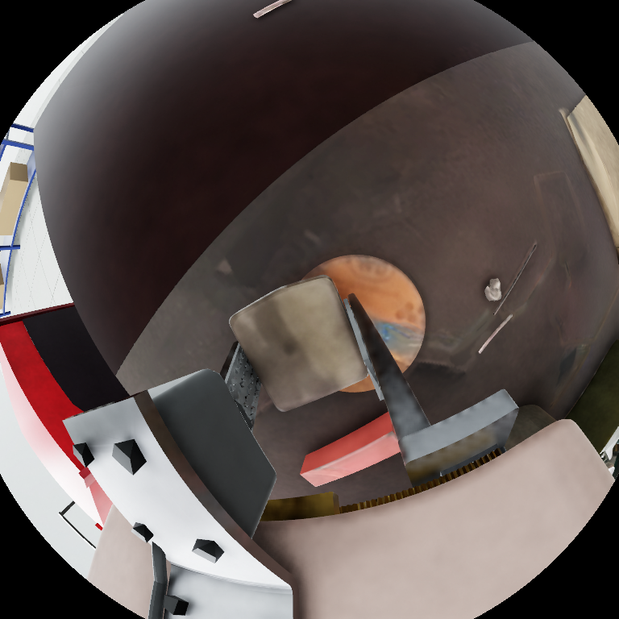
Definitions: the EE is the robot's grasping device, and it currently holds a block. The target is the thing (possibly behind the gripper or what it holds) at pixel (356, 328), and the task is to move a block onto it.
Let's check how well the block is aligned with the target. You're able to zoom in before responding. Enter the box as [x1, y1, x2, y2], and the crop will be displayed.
[140, 70, 510, 440]
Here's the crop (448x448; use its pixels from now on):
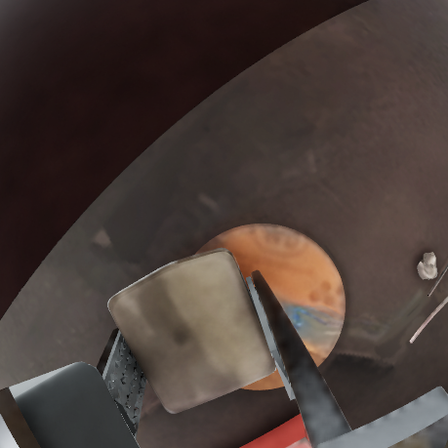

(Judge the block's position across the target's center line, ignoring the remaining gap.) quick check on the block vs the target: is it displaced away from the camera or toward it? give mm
away from the camera, 5.1 mm

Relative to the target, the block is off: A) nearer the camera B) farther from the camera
B
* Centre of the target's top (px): (261, 312)
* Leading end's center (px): (194, 328)
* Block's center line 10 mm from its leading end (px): (191, 335)
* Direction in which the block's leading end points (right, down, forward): [0.11, -0.18, 0.98]
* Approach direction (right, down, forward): [0.11, -0.18, 0.98]
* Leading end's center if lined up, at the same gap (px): (265, 324)
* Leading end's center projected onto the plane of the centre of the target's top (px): (200, 316)
